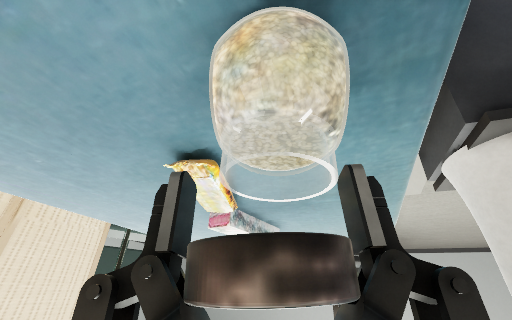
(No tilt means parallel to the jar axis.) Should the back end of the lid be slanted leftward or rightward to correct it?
It should be slanted leftward.
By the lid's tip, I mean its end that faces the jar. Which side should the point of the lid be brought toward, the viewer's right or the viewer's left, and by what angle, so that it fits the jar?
The viewer's right, 3.7°
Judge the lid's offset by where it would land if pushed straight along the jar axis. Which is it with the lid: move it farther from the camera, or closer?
Move it farther from the camera, 9.3 mm.
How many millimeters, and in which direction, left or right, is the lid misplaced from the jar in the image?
3.9 mm, left
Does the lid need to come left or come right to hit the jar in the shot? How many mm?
Right, 3.9 mm
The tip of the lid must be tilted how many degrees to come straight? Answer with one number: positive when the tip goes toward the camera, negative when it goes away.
-3.9°
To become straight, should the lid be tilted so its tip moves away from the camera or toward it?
It should be tilted so its tip moves away from the camera.
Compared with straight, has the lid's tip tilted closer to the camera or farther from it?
Closer to the camera.
